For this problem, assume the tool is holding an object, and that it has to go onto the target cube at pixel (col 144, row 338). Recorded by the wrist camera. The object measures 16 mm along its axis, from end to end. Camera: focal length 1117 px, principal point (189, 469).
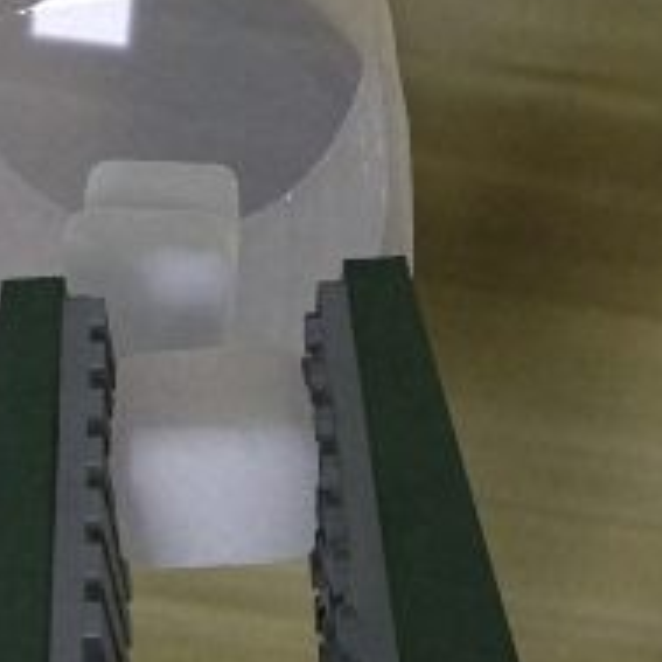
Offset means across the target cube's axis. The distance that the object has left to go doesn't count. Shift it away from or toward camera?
Toward
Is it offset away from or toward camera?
Away
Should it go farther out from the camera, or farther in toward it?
Farther in toward the camera, 1.4 mm.
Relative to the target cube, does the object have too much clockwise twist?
No.
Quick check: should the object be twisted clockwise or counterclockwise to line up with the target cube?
clockwise
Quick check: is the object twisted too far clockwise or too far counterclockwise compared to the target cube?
counterclockwise
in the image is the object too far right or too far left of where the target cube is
too far right
